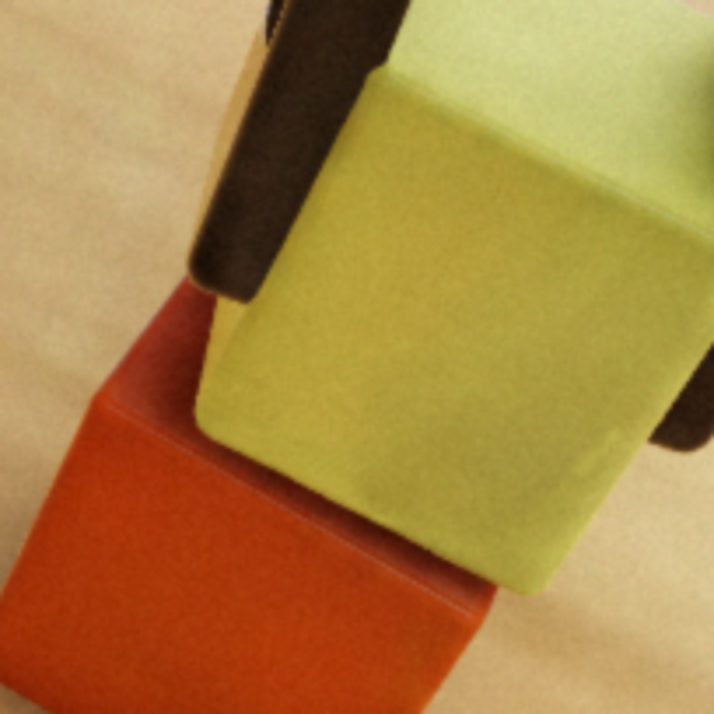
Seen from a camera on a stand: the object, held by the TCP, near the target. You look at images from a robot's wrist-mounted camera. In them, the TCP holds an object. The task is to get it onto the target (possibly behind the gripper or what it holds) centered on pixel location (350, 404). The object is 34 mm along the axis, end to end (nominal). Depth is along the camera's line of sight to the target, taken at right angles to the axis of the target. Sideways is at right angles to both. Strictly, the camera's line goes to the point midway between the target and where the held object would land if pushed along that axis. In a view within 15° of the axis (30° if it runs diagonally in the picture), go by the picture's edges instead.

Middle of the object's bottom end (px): x=377, y=395
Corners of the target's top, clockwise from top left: x=235, y=209, x=583, y=412, x=483, y=629, x=88, y=395
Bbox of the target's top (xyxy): [88, 209, 583, 629]
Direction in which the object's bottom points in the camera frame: [-0.35, 0.72, 0.60]
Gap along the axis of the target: 1.4 mm
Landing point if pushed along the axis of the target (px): x=370, y=408
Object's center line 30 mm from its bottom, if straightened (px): x=549, y=99
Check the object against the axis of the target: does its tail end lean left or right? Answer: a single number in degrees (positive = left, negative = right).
+1
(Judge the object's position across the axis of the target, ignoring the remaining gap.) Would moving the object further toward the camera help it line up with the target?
Yes
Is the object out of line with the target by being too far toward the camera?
No
